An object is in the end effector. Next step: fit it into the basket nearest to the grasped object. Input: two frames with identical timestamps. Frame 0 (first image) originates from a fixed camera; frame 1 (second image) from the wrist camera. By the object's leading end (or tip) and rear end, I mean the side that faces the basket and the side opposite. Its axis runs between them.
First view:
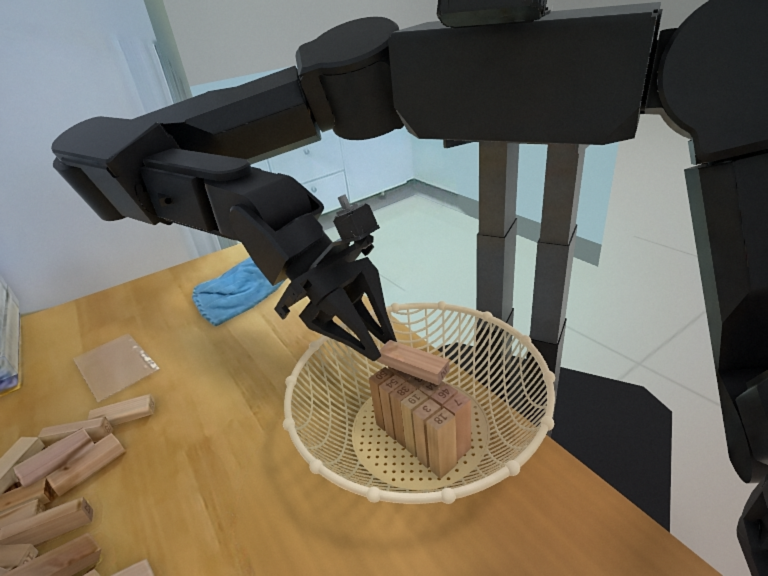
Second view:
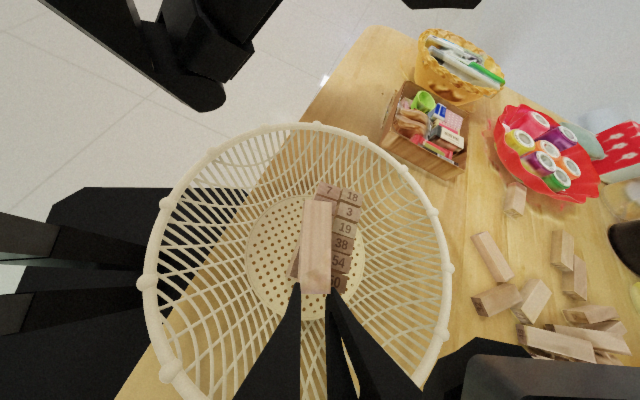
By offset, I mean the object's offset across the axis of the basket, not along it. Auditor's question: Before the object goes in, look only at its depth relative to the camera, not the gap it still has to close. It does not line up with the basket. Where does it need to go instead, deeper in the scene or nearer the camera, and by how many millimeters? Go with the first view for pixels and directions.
Nearer the camera, 11 mm

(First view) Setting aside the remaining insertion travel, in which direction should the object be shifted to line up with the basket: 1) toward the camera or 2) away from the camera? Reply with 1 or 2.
1

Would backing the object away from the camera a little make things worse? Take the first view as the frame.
Yes
